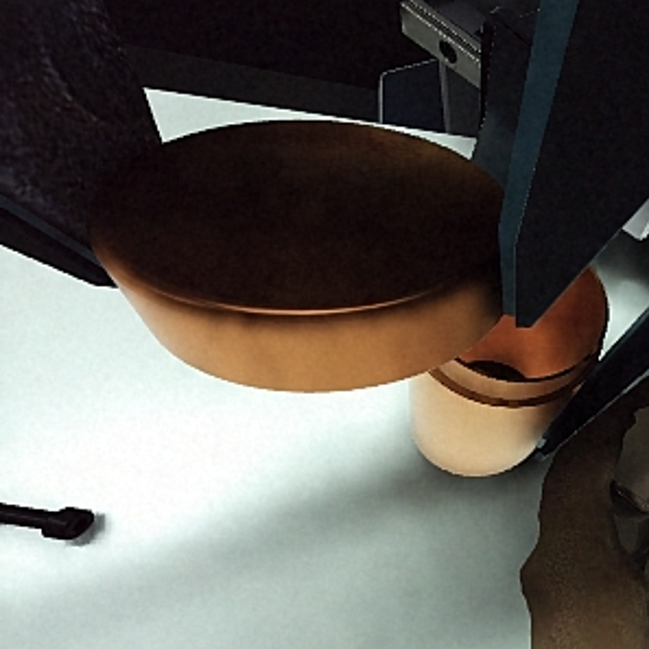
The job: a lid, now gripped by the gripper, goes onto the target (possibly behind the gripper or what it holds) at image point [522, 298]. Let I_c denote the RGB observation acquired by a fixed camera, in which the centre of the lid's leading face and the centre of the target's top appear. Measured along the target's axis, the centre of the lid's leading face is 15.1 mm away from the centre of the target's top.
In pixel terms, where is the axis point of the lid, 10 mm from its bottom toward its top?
(338, 200)

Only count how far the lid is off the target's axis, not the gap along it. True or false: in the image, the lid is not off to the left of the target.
False

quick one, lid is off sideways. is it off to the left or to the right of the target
to the left

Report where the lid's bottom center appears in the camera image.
(357, 274)

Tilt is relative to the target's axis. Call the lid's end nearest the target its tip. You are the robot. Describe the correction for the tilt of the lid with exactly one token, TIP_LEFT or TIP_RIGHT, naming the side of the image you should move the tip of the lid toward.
TIP_LEFT

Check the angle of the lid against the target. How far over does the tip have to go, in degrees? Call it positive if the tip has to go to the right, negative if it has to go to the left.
-7°

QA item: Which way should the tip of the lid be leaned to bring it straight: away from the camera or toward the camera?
The tip should be leaned 14° away from the camera.

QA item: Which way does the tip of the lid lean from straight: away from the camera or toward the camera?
The tip leans 14° toward the camera.

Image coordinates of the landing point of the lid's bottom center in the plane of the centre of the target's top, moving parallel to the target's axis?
(367, 333)

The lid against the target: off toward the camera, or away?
toward the camera

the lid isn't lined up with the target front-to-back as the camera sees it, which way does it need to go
back, away from the camera
